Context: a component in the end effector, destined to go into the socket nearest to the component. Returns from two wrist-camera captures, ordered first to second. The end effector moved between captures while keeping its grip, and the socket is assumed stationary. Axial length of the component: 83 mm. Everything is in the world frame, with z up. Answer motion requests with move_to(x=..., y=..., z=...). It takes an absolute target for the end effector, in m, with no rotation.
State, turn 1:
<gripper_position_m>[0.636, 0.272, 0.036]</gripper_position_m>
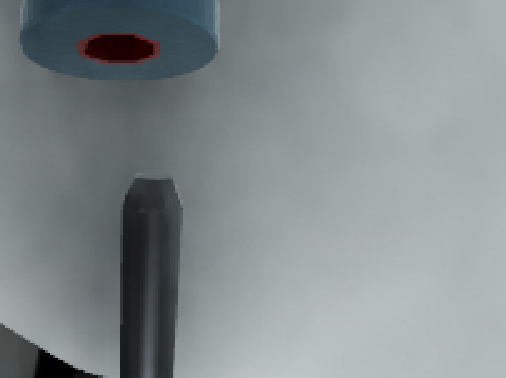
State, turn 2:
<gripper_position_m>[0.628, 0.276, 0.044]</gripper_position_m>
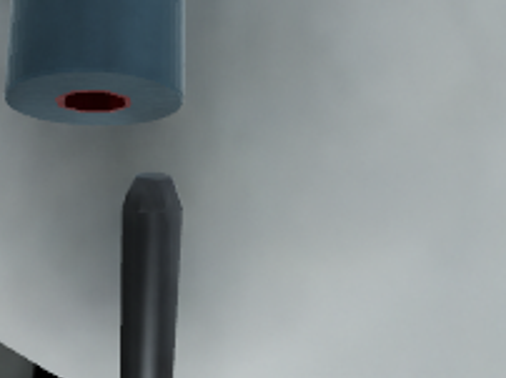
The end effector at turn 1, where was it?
[0.636, 0.272, 0.036]

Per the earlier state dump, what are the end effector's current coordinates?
[0.628, 0.276, 0.044]
